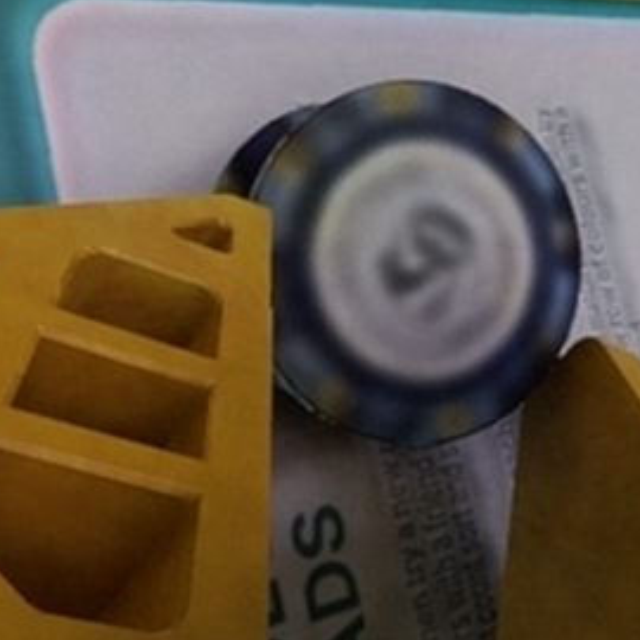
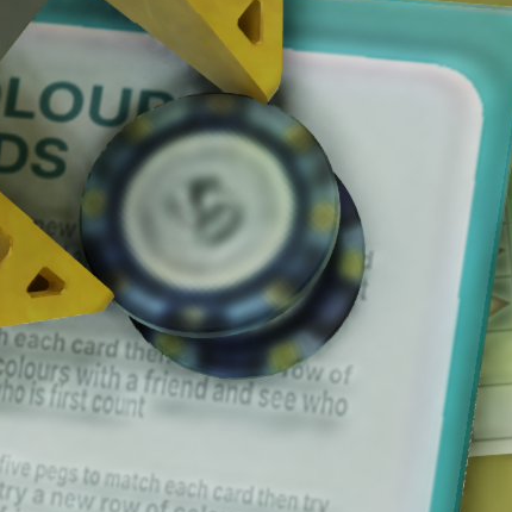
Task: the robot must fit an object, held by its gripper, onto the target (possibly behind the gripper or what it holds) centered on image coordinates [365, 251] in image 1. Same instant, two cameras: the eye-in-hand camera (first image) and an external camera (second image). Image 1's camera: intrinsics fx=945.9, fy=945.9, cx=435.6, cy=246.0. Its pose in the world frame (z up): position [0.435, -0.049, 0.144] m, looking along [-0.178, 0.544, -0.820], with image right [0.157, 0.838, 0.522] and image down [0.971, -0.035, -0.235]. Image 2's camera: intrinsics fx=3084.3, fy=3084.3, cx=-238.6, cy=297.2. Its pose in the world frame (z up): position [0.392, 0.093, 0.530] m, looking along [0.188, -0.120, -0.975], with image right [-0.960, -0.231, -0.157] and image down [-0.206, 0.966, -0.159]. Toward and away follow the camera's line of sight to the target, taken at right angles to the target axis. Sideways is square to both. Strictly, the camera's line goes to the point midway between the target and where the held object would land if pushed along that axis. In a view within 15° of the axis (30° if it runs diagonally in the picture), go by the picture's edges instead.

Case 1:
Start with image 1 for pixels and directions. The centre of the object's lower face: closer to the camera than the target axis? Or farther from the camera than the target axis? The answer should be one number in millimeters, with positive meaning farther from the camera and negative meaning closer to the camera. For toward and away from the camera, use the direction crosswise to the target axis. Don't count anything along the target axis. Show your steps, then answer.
Leading end at [415, 261], target at [365, 251]
Gap along the axis ≈ 14.6 mm
Pushed straight on, it lands at [356, 287]
Its miss has a component of 23.3 px closer to the camera
Scale that way ≈ 6.89 px/mm
Offset = 23.3 / 6.89 = 3.4 mm
Answer: -3.4
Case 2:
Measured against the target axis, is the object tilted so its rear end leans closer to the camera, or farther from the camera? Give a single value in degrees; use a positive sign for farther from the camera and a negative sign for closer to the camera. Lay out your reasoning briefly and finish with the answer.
Leading end at [415, 261]
10 mm back along its center line: [452, 258]
If it were straight, that would be at [464, 240]
The difference has a component of 16.9 px closer to the camera
At about 7.85 px/mm, that's 16.9 / 7.85 = 2.2 mm
Its rear end leans asin(2.2 / 10) = 13° that way, so its leading end points farther from the camera
Answer: -13
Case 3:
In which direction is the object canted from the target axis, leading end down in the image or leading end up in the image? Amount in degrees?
6° up
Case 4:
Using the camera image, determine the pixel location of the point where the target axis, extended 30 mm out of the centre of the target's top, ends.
[502, 182]
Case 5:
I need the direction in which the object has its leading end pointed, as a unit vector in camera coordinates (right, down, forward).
[-0.39, 0.05, 0.92]
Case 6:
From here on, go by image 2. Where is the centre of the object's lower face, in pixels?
[210, 217]
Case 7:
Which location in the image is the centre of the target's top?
[237, 252]
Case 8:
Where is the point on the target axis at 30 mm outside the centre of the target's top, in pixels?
[236, 217]
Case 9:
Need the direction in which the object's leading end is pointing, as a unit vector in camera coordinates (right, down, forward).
[0.28, 0.35, 0.89]
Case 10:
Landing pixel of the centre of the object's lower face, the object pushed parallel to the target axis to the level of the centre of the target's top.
[211, 234]
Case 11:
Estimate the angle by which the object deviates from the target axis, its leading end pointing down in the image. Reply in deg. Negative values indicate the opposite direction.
12
